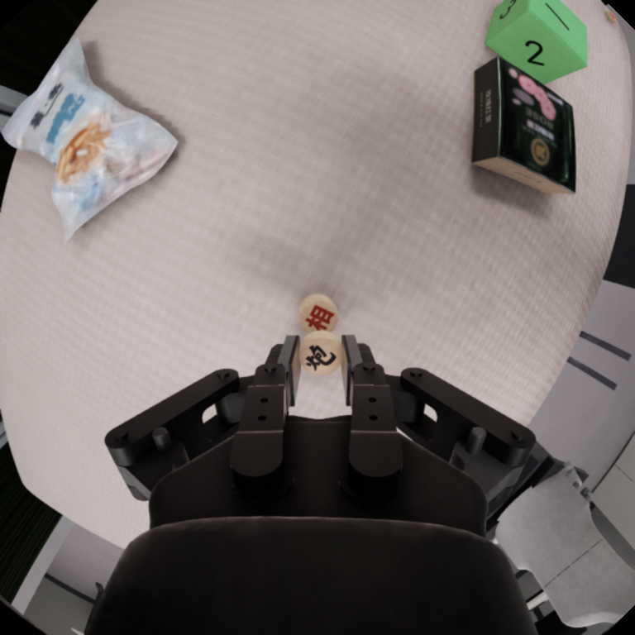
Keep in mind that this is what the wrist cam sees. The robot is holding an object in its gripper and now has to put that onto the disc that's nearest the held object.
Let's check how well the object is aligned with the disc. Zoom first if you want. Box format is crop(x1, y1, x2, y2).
crop(250, 280, 390, 420)
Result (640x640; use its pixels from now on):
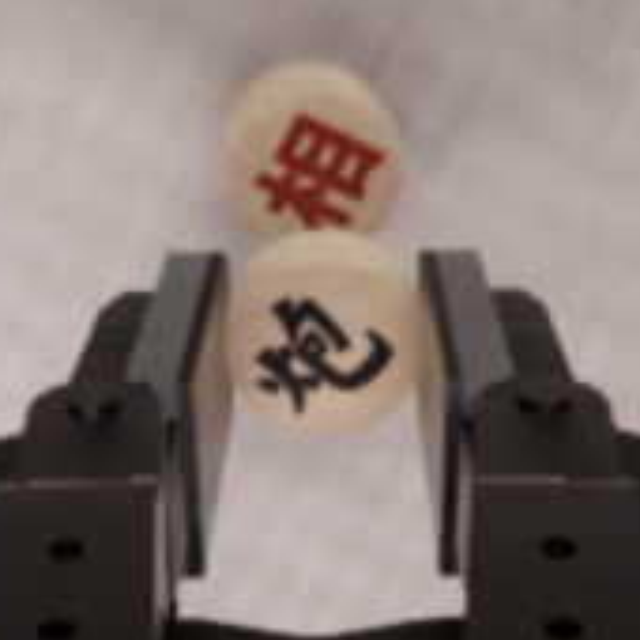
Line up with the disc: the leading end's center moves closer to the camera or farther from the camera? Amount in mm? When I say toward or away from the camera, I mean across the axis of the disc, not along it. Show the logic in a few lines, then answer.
Leading end at x=325, y=315, disc at x=315, y=178
Gap along the axis ≈ 14.5 mm
Pushed straight on, it lands at x=315, y=273
Its miss has a component of 91.5 px farther from the camera
Scale that way ≈ 7.18 px/mm
Offset = 91.5 / 7.18 = 12.7 mm
Final answer: 12.7 mm closer
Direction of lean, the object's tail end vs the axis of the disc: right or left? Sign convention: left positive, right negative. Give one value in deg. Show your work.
Leading end at x=325, y=315
10 mm back along its center line: x=324, y=349
If it were straight, that would be at x=333, y=348
The difference has a component of 8.6 px left
At about 8.59 px/mm, that's 8.6 / 8.59 = 1.0 mm
Its tail end leans asin(1.0 / 10) = 6° that way, so its leading end points right
Final answer: 6
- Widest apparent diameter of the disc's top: 178 px
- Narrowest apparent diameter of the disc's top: 167 px
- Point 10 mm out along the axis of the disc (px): x=323, y=201
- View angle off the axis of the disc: 18°
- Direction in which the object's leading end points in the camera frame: [0.02, -0.30, 0.95]
